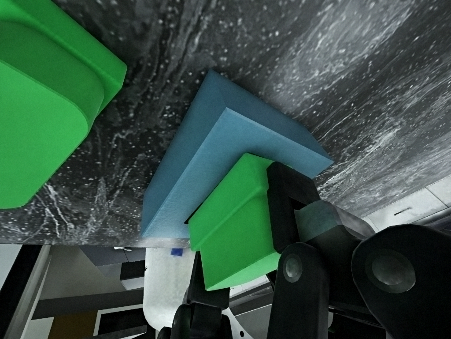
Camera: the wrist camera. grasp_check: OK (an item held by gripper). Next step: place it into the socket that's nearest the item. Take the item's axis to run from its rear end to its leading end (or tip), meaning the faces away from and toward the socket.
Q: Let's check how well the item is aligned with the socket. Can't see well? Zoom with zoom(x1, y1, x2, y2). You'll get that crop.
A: zoom(100, 60, 360, 320)
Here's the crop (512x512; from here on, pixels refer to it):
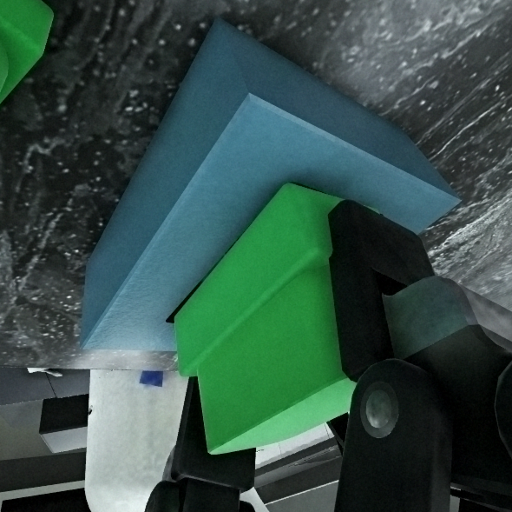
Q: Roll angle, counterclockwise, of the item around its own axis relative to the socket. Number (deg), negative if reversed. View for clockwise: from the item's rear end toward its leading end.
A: 3
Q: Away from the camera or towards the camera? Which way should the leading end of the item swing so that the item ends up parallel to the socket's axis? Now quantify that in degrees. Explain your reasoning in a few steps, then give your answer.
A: Leading end at (265, 269)
30 mm back along its center line: (297, 376)
If it were straight, that would be at (297, 375)
The difference has a component of 0.7 px away from the camera
At about 1.16 px/mm, that's 0.7 / 1.16 = 0.6 mm
Its rear end leans asin(0.6 / 30) = 1° that way, so its leading end points towards the camera
Answer: 1° away
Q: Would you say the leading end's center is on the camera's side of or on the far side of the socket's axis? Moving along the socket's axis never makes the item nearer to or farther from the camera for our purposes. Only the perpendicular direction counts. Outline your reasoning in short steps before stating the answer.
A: Leading end at (265, 269), socket at (265, 273)
Gap along the axis ≈ 0.7 mm
Pushed straight in, it lands at (264, 266)
Its miss has a component of 6.7 px towards the camera
Scale that way ≈ 1.74 px/mm
Offset = 6.7 / 1.74 = 3.9 mm
Answer: camera's side
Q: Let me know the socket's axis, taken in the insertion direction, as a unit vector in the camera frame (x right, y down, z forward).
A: [-0.22, -0.74, 0.63]
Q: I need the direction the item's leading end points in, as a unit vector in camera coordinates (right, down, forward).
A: [-0.22, -0.75, 0.62]
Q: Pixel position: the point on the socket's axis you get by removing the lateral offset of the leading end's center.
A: (266, 275)
